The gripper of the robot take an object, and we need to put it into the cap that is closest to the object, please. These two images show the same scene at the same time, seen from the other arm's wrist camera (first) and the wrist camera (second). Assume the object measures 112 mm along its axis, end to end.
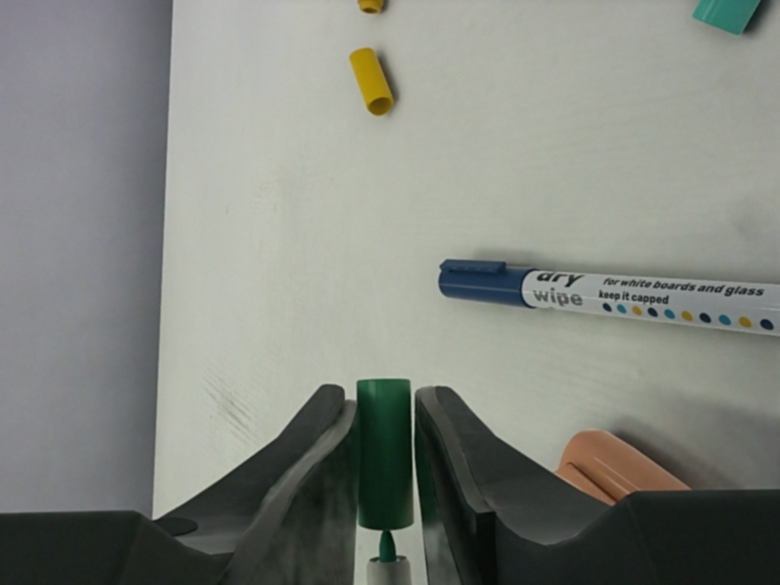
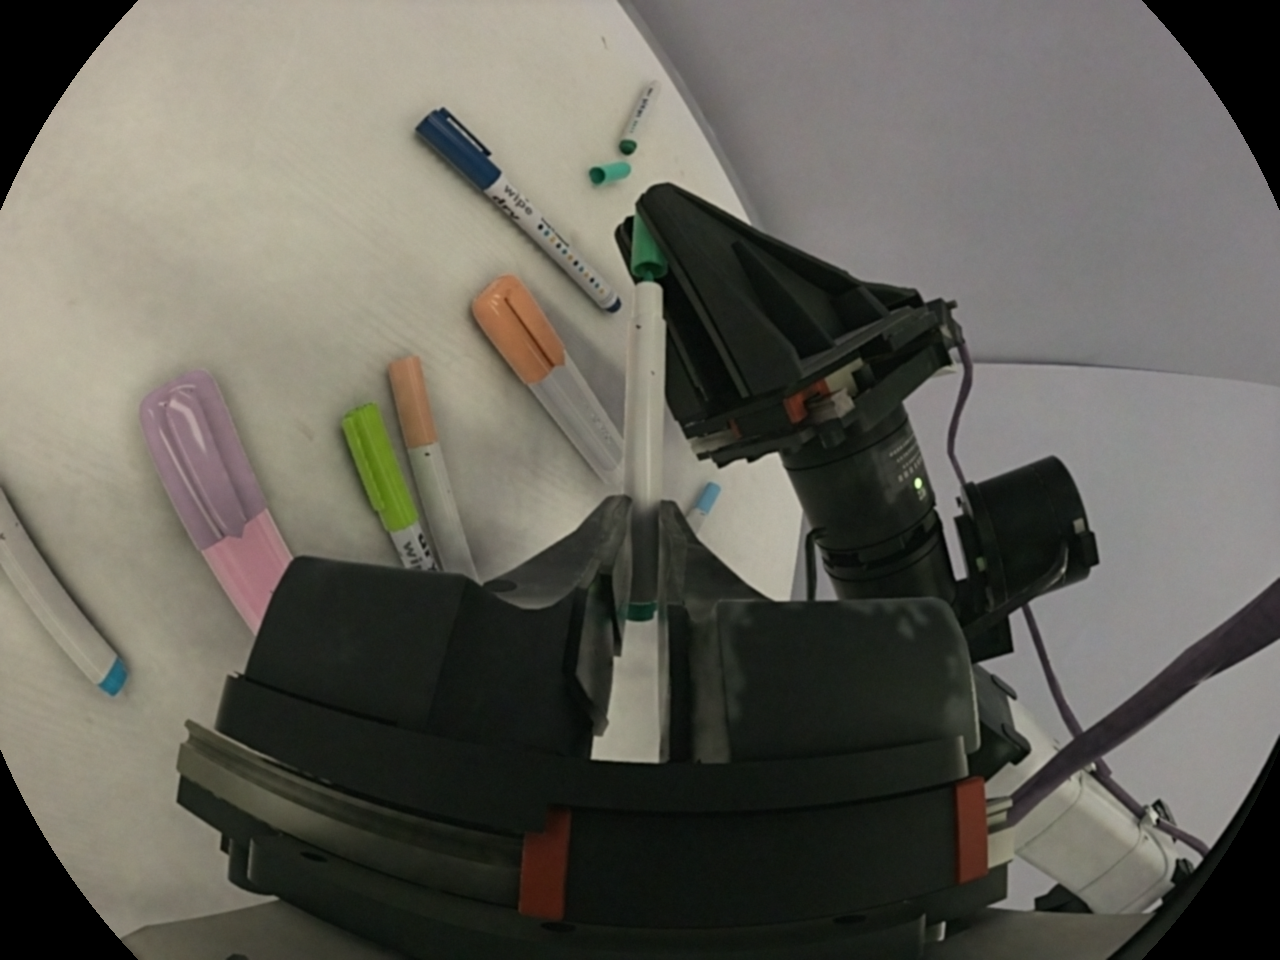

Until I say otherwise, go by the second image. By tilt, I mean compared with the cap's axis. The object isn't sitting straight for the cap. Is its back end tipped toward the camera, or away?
Away
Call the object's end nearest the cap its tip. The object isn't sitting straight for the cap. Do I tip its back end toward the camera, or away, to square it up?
Toward
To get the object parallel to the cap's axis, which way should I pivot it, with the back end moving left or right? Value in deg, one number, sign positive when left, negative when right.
1
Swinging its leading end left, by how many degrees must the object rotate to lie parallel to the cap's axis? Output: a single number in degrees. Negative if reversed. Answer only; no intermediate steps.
-1
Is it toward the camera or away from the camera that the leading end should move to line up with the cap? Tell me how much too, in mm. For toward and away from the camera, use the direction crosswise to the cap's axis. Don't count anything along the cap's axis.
0.1 mm away
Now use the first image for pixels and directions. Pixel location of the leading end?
(386, 528)
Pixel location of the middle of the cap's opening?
(386, 525)
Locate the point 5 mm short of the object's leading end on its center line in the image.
(387, 553)
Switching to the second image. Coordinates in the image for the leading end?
(648, 271)
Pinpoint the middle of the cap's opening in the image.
(649, 270)
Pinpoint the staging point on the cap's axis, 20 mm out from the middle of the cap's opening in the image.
(646, 322)
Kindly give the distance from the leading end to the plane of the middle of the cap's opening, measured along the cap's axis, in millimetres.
0.7
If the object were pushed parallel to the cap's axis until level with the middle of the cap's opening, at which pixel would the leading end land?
(648, 269)
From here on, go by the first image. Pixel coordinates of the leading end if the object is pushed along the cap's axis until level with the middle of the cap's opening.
(386, 525)
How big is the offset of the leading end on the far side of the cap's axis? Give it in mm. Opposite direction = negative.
0.2
